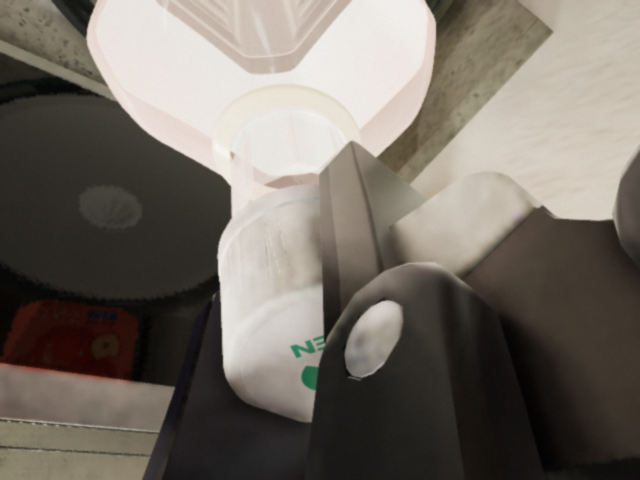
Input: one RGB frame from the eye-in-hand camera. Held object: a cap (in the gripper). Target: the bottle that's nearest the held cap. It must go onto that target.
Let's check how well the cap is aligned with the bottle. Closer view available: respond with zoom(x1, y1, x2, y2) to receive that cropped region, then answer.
zoom(140, 140, 430, 430)
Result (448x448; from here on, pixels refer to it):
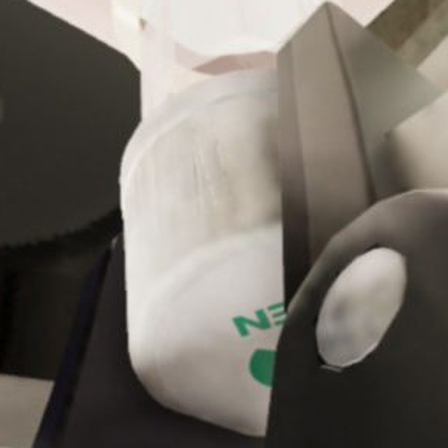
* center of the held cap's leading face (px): (259, 183)

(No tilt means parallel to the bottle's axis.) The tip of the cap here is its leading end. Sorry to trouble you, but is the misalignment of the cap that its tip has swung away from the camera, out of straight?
Yes
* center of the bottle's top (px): (249, 120)
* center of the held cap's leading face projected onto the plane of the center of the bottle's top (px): (250, 129)

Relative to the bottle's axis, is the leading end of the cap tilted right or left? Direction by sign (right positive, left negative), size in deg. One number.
-2

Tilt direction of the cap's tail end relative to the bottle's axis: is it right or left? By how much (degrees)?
right, 2°
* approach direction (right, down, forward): [-0.14, -0.72, 0.68]
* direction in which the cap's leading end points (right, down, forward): [-0.16, -0.60, 0.78]

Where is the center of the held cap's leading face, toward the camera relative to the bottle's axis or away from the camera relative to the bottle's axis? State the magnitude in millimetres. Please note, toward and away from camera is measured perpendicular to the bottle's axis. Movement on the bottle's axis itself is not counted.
away, 2 mm

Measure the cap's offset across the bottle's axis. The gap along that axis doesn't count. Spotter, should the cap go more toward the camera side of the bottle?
Yes
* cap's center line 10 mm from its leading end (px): (273, 244)
